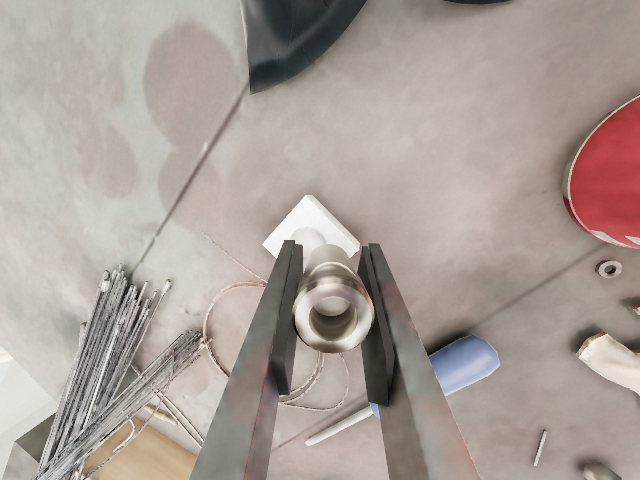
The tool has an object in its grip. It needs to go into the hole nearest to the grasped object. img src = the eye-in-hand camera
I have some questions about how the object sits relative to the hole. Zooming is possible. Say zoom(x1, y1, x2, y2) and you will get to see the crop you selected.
zoom(230, 180, 410, 360)
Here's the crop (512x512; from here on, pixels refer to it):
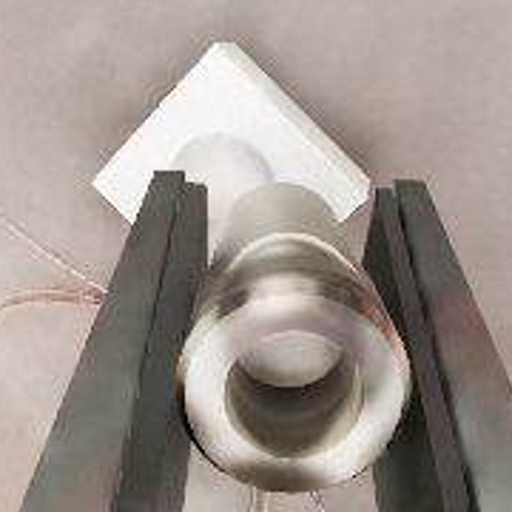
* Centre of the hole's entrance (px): (220, 187)
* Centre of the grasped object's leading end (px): (280, 242)
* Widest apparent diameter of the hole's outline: 112 px
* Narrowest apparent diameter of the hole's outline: 104 px
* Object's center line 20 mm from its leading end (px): (285, 289)
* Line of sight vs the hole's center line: 21°
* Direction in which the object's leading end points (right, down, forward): [0.01, -0.19, 0.98]
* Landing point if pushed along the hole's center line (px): (300, 204)
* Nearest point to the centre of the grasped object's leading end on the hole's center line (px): (183, 220)
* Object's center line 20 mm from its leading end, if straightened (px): (253, 292)

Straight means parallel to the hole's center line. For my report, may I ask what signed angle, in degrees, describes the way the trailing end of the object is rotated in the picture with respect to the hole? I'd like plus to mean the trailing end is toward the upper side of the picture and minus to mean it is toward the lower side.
+2°

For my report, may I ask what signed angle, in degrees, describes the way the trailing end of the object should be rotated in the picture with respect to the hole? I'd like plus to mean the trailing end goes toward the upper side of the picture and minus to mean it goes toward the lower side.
-2°

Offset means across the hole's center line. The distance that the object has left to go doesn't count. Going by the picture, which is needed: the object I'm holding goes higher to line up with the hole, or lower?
higher

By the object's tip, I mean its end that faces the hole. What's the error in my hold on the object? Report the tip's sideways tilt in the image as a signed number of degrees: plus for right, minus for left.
-12°

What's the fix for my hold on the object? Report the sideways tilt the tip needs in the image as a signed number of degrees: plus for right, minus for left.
12°
